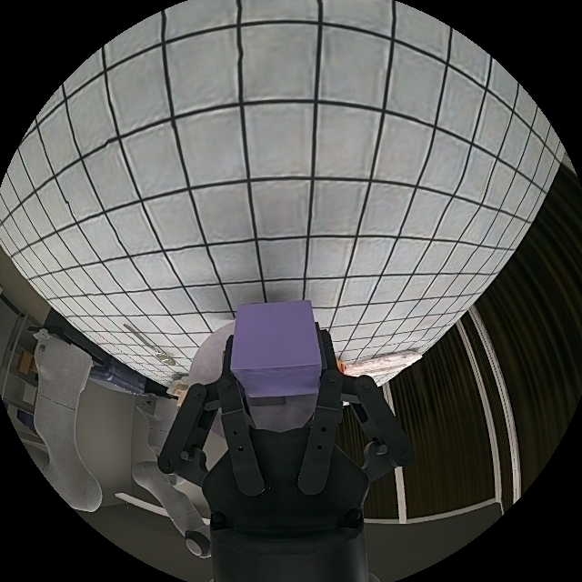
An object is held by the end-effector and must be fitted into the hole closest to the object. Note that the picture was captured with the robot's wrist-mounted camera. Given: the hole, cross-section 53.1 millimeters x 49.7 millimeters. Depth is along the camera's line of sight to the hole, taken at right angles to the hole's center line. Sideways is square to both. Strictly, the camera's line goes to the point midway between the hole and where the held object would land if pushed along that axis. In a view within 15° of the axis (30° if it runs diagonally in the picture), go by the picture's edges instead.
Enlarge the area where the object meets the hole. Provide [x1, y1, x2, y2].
[160, 260, 410, 510]
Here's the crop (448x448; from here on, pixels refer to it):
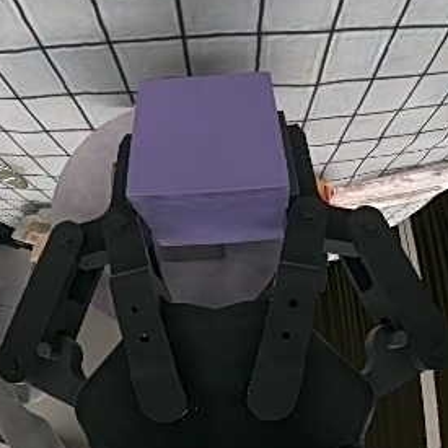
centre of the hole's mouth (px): (164, 209)
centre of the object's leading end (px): (219, 193)
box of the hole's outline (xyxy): [107, 157, 225, 261]
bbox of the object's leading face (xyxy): [159, 143, 285, 246]
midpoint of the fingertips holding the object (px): (212, 138)
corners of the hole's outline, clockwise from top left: (112, 162), (218, 157), (225, 259), (107, 261)
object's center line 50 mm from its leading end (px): (207, 125)
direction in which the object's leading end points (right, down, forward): [0.05, 0.73, 0.69]
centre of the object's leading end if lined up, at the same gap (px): (158, 201)
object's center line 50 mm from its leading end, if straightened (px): (212, 146)
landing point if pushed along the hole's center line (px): (220, 201)
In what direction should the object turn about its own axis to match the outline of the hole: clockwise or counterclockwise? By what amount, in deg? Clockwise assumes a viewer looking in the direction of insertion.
0 degrees
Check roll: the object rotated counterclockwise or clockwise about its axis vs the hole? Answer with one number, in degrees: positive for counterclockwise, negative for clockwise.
0
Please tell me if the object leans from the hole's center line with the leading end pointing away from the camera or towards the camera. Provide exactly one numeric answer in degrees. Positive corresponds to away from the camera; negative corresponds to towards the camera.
-9
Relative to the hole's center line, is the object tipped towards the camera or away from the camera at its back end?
away
